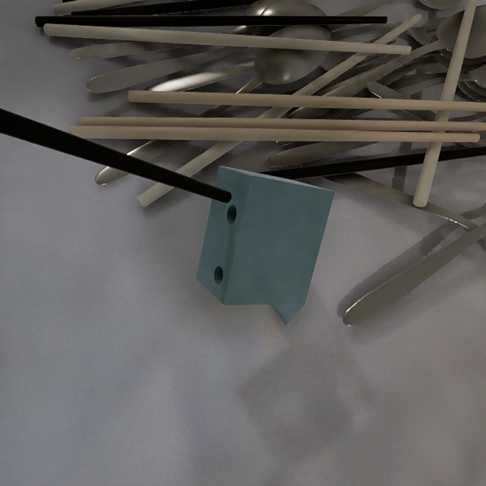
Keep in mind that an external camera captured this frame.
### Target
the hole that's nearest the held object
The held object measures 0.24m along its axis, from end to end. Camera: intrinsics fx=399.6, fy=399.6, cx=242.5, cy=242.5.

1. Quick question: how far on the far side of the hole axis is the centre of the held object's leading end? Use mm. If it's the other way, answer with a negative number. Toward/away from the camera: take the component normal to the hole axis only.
-2

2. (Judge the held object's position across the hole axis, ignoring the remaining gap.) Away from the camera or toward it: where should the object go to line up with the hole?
Away from it

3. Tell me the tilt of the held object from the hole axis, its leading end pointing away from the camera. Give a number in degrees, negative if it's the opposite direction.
+9

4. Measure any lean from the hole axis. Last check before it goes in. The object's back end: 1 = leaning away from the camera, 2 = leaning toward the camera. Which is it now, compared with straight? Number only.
2

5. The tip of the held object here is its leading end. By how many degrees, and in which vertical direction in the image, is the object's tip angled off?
8° down

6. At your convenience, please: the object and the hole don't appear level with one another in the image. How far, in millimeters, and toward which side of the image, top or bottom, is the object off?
Toward the top, 6 mm

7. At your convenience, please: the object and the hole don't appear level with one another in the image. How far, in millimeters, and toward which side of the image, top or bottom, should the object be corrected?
Toward the bottom, 6 mm
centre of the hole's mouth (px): [231, 214]
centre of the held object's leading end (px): [228, 197]
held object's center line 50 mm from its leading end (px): [96, 153]
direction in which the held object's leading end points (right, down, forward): [0.73, 0.18, 0.66]
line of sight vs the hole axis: 60°
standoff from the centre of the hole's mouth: 3 mm
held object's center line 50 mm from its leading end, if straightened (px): [84, 175]
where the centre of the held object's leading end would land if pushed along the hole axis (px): [236, 198]
